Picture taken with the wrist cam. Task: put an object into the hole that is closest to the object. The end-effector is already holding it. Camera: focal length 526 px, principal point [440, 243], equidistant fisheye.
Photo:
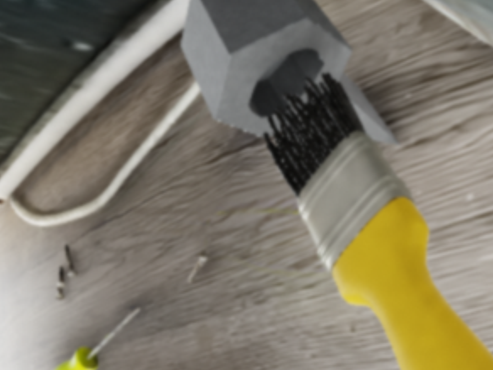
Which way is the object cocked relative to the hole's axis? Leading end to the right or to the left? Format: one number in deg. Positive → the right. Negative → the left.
+2
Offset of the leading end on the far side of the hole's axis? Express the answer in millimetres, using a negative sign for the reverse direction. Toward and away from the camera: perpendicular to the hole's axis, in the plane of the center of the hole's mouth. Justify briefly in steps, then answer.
Leading end at [301, 112], hole at [284, 83]
Gap along the axis ≈ 17.8 mm
Pushed straight in, it lands at [278, 75]
Its miss has a component of 9.5 px nearer to the camera
Scale that way ≈ 2.05 px/mm
Offset = 9.5 / 2.05 = 4.6 mm
Answer: -4.6
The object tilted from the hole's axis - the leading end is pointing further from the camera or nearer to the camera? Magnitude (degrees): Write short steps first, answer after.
If it were straight, the object would be seen about 52° from end-on
It's seen about 34° from end-on
Its tail end leans 52 - 34 = 18° nearer to the camera, so its leading end points further from the camera
Answer: further, 18 deg
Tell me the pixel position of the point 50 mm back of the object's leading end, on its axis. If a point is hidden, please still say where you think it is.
[359, 219]
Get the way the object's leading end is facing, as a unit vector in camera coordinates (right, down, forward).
[-0.46, -0.67, 0.59]
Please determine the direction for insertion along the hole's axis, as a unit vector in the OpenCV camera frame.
[-0.54, -0.78, 0.31]
